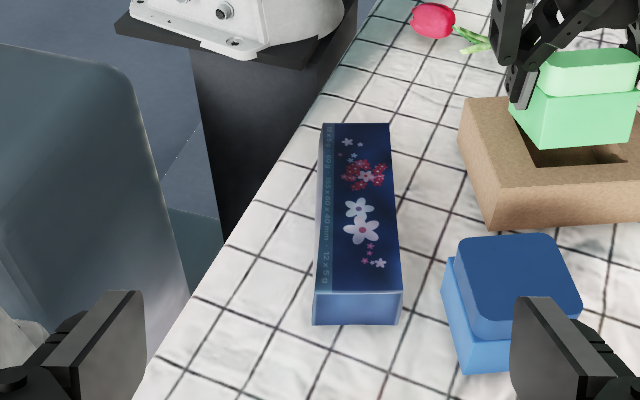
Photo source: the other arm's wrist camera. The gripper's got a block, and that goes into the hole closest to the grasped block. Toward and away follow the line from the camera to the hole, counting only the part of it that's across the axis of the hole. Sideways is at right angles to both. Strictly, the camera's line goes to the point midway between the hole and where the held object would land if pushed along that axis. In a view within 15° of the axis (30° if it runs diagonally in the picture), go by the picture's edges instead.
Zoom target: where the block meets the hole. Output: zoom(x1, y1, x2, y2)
zoom(400, 0, 640, 240)
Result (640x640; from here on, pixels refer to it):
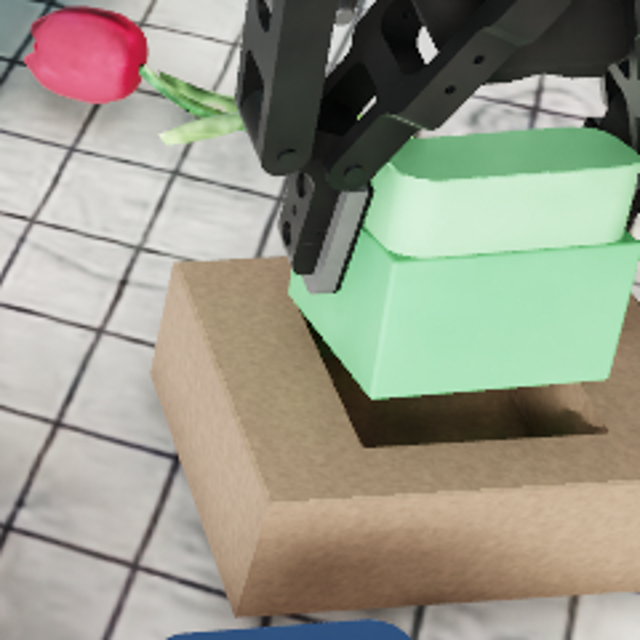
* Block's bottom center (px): (439, 334)
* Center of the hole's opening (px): (442, 357)
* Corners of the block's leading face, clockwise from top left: (287, 294), (501, 276), (609, 380), (370, 400)
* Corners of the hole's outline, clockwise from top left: (289, 287), (514, 275), (610, 433), (362, 448)
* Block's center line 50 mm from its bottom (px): (473, 157)
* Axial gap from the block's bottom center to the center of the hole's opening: 12.8 mm
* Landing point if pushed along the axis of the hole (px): (426, 370)

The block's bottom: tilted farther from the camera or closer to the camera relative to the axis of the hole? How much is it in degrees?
Closer, 10.8°

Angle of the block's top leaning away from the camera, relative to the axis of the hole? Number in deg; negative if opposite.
+10.8

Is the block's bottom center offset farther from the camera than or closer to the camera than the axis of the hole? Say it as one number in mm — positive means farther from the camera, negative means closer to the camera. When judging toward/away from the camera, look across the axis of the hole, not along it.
-7.5

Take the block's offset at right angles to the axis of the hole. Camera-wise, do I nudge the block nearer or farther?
farther

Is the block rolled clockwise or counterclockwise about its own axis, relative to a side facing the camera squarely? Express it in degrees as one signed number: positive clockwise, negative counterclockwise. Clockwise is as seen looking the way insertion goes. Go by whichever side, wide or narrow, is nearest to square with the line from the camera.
-27.5

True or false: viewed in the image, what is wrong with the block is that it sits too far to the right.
False

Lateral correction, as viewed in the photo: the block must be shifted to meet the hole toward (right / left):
Right

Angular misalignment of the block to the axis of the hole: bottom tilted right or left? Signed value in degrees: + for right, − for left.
+8.2

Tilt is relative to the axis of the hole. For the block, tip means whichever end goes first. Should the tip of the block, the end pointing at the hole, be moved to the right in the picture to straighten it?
No
